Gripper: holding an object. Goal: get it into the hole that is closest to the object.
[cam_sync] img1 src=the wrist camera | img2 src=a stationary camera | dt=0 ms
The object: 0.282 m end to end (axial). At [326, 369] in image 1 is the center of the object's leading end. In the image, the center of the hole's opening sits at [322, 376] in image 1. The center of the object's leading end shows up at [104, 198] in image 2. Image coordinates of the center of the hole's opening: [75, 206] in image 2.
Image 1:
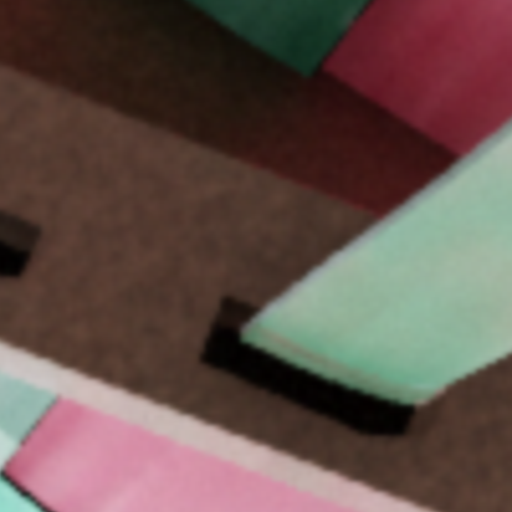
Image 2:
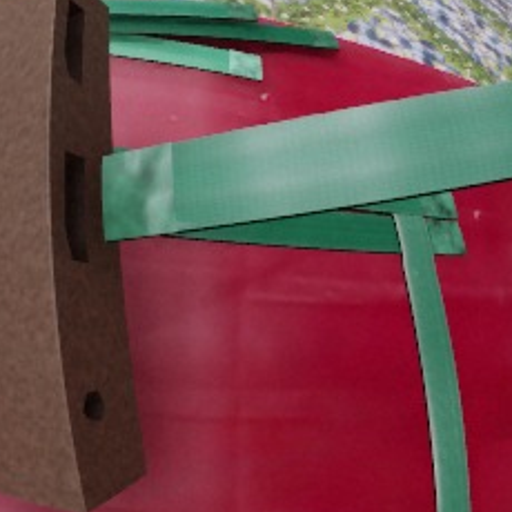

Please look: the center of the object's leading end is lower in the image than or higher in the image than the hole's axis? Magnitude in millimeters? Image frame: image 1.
0.1 mm higher
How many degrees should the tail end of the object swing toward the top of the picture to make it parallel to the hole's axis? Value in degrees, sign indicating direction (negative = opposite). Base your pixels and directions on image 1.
-1.0
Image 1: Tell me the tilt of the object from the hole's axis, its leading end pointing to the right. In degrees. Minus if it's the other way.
-2.8
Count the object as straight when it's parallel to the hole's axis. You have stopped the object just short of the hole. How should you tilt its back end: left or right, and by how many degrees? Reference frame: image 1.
Left, 2.8°
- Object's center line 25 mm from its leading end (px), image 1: [367, 344]
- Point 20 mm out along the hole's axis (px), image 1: [342, 361]
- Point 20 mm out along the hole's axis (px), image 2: [170, 183]
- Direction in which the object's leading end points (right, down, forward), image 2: [-0.94, 0.16, 0.30]
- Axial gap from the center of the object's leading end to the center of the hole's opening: 6.6 mm
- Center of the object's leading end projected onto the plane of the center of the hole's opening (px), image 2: [75, 205]
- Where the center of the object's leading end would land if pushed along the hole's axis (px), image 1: [320, 374]
